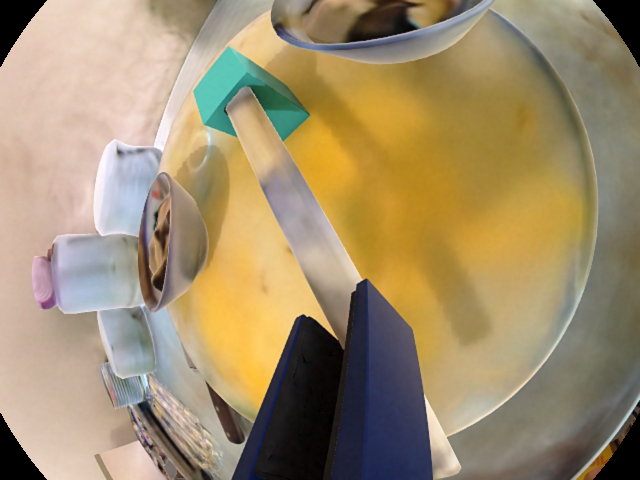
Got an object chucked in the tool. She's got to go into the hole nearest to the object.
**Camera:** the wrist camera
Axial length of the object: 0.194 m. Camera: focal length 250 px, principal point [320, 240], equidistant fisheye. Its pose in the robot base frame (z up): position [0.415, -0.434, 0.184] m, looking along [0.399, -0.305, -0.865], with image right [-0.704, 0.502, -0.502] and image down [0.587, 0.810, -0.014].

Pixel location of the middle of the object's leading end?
[238, 99]
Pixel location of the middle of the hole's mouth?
[238, 101]
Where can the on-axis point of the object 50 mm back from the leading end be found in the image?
[271, 163]
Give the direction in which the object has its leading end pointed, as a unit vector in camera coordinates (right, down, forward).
[-0.46, -0.84, 0.28]
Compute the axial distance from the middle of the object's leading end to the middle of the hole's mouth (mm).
1.9 mm
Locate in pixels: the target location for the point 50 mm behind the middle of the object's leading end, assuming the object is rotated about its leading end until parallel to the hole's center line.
[272, 162]
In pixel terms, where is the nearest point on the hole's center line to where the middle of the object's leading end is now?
[239, 103]
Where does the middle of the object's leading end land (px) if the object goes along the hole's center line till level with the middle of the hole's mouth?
[237, 97]
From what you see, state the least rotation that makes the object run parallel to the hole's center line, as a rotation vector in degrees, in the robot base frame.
[0, 0, 1]
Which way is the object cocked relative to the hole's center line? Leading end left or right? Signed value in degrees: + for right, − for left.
0
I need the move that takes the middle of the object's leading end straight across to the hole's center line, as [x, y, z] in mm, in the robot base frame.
[1.5, -0.1, -2.2]
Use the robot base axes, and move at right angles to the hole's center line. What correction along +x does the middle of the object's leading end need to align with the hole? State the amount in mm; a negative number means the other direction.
1.5
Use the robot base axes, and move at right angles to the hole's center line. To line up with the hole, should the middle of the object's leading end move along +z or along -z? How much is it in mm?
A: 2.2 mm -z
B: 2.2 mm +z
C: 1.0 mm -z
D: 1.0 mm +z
A
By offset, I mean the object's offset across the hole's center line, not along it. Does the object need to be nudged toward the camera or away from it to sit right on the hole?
Away from it
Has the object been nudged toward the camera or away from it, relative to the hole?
Toward it
